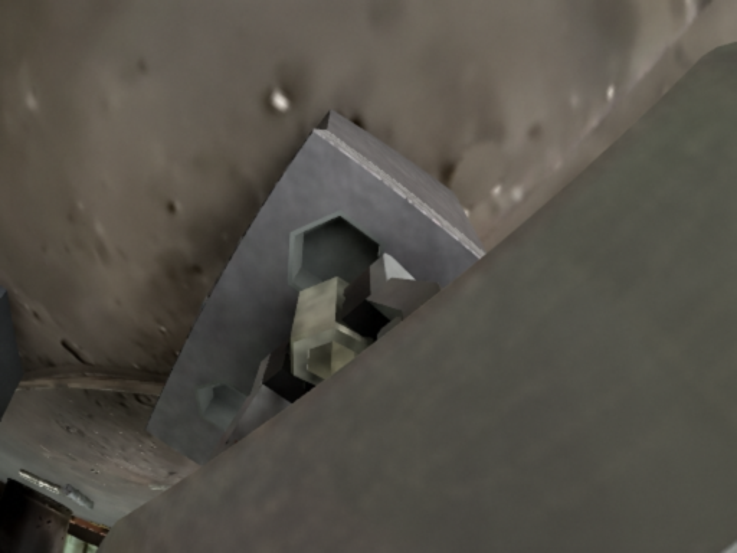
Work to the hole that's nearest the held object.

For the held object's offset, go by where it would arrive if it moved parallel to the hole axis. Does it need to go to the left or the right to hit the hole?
left

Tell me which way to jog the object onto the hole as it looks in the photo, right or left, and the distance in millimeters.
Left, 4.2 millimeters

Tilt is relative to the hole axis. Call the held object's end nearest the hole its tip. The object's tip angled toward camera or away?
toward

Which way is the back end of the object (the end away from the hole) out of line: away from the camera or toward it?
Away from the camera

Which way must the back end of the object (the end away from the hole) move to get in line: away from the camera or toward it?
Toward it

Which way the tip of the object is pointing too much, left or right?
It points too much to the left.

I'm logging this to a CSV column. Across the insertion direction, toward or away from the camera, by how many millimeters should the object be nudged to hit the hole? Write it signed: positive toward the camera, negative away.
13.2
